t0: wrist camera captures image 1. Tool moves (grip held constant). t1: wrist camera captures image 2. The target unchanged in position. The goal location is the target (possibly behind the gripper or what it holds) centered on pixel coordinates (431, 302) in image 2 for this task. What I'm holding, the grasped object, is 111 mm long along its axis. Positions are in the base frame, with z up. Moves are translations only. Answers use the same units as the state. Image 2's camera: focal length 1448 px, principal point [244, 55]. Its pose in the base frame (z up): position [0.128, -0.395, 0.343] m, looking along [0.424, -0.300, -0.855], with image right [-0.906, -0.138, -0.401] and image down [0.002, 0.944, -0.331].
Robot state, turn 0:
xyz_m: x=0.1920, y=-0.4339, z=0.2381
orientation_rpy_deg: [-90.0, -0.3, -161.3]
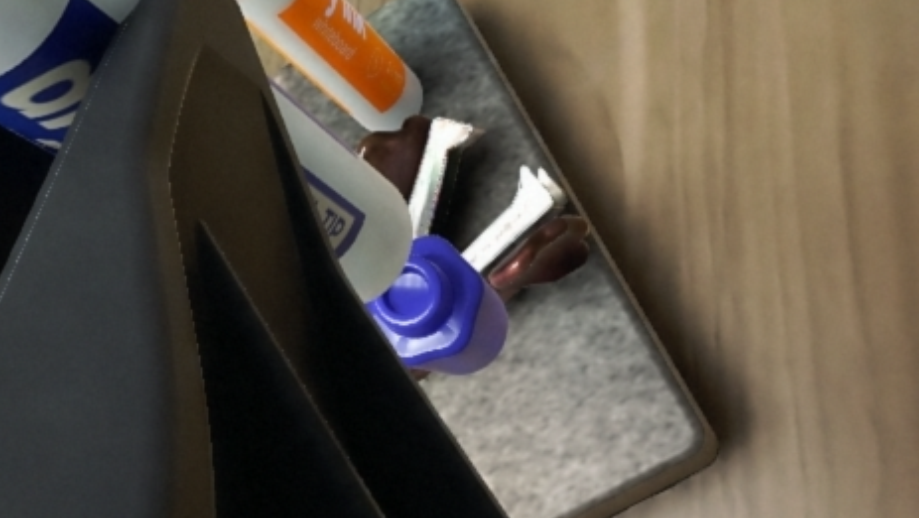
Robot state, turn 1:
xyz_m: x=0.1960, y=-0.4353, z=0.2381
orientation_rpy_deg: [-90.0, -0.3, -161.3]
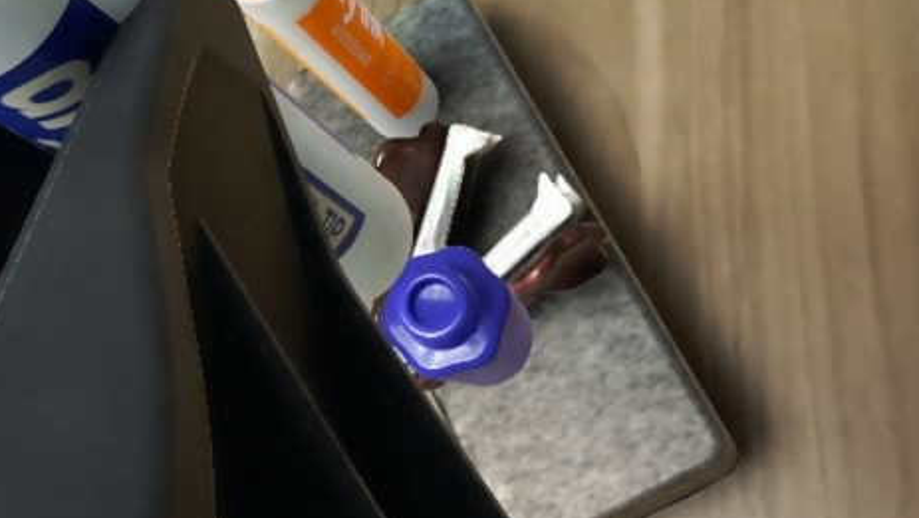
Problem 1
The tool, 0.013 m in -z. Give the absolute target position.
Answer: x=0.1960, y=-0.4353, z=0.2251

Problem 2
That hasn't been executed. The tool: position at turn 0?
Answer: x=0.1920, y=-0.4339, z=0.2381
